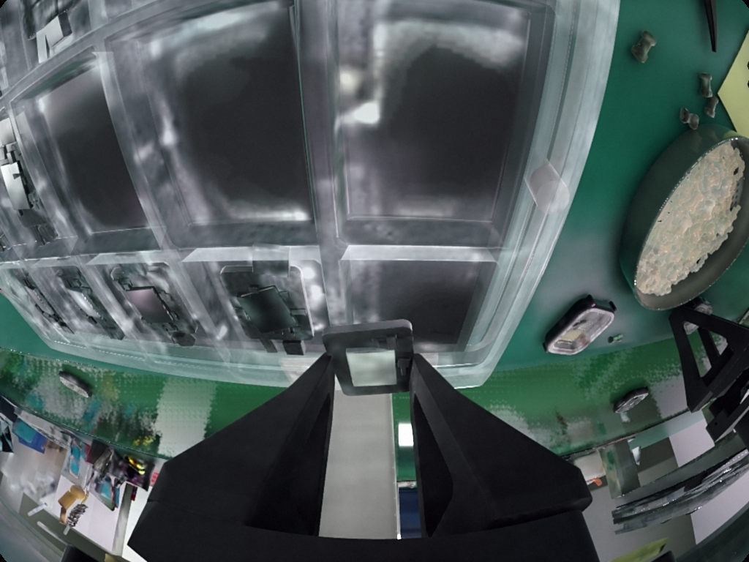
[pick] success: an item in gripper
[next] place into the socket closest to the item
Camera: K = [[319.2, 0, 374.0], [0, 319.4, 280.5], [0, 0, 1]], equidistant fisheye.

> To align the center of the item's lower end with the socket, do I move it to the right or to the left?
right

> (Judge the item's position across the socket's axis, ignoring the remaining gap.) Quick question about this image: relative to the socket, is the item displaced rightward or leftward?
It's displaced leftward.

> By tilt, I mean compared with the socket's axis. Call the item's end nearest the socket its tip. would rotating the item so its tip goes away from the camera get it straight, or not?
no

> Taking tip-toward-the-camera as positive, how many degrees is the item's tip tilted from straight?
-5.9 degrees

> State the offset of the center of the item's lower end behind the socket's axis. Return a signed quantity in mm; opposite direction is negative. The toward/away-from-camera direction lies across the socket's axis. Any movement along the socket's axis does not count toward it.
8

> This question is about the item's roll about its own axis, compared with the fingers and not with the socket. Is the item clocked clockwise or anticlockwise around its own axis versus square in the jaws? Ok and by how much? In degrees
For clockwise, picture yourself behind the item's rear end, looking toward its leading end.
anticlockwise, 9.0 degrees

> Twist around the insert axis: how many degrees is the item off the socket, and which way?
8.8°, counterclockwise

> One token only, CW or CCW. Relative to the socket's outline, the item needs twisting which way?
CW
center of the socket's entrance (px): (413, 332)
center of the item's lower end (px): (373, 359)
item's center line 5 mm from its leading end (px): (373, 370)
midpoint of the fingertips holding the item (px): (372, 366)
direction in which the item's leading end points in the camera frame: [0.00, -0.62, 0.79]
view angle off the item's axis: 52.0 degrees
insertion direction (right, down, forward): [-0.01, -0.69, 0.72]
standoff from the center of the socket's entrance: 5 mm
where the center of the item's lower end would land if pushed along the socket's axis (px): (373, 348)
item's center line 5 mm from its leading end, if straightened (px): (373, 371)
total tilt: 5.9 degrees
